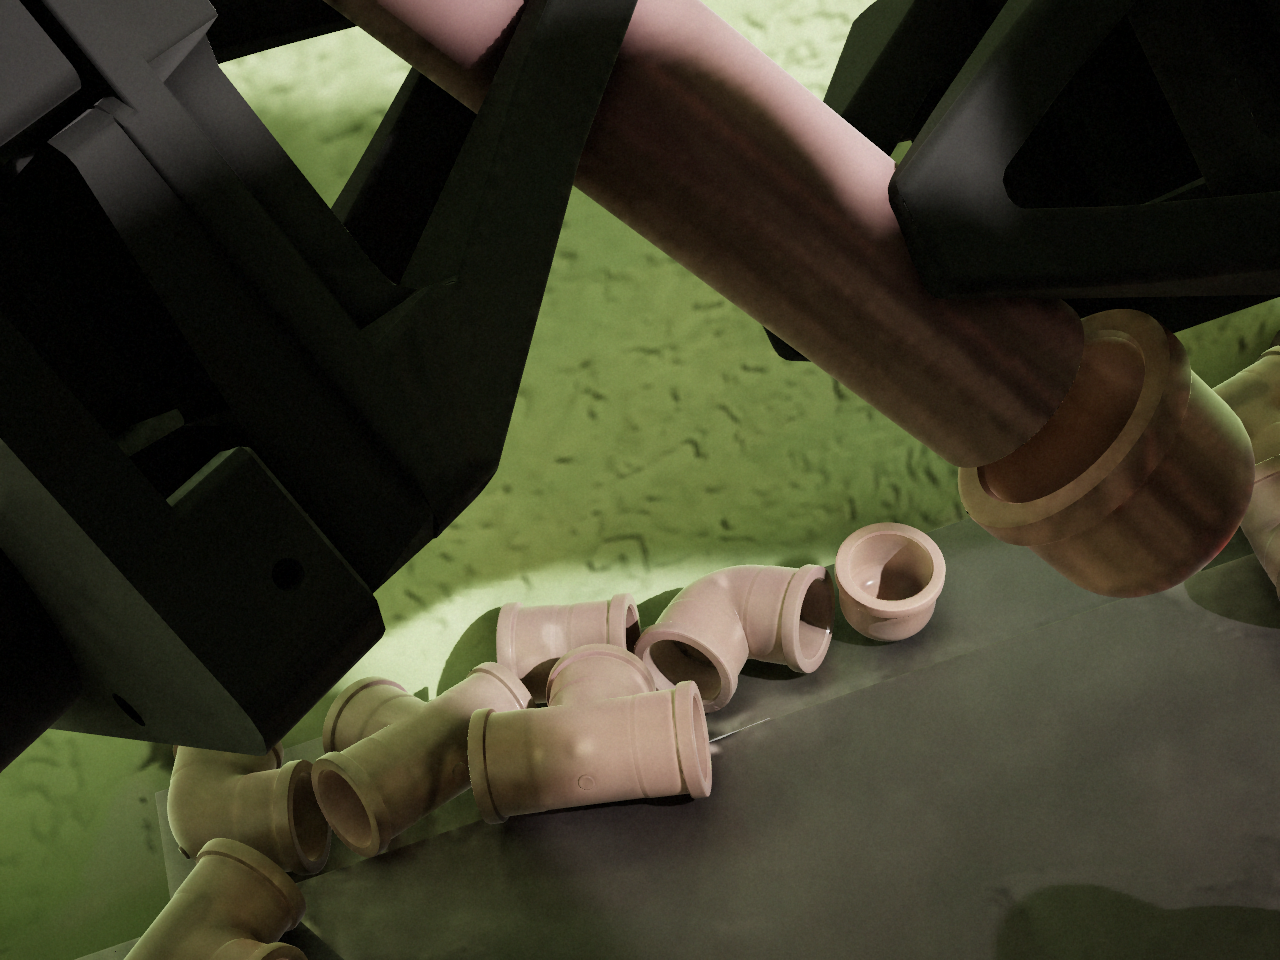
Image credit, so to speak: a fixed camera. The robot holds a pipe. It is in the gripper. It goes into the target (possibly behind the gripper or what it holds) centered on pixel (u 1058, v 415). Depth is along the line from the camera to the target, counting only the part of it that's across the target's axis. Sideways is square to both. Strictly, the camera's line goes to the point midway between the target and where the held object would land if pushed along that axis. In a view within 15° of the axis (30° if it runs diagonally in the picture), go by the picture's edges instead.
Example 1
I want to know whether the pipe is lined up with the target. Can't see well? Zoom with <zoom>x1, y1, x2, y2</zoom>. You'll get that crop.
<zoom>490, 0, 1250, 760</zoom>
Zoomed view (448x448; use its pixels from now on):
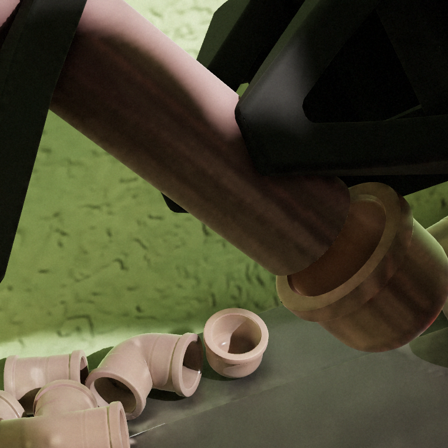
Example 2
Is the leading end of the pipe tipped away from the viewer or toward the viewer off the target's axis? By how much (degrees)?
2.4° away
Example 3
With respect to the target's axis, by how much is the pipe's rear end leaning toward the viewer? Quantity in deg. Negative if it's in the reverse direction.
2.4
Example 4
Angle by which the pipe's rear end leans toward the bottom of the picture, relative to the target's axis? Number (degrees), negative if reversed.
2.6
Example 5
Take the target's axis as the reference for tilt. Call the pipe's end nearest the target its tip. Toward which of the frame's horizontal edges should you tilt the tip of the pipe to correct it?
Toward the bottom edge
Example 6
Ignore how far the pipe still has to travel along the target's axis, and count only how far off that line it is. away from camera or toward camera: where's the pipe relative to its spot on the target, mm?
toward camera, 1 mm
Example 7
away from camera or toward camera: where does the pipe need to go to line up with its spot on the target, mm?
away from camera, 1 mm
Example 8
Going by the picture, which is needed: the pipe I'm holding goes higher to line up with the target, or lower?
higher
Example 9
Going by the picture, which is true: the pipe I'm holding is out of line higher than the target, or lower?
lower
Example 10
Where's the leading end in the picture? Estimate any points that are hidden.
(305, 226)
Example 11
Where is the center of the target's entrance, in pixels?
(334, 244)
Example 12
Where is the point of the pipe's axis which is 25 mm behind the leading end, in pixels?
(228, 166)
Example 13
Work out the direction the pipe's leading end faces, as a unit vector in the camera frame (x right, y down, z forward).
[0.76, 0.50, 0.42]
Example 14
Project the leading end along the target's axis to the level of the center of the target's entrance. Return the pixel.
(333, 251)
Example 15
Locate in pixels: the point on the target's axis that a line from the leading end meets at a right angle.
(306, 220)
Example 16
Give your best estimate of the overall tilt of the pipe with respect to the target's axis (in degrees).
3.5
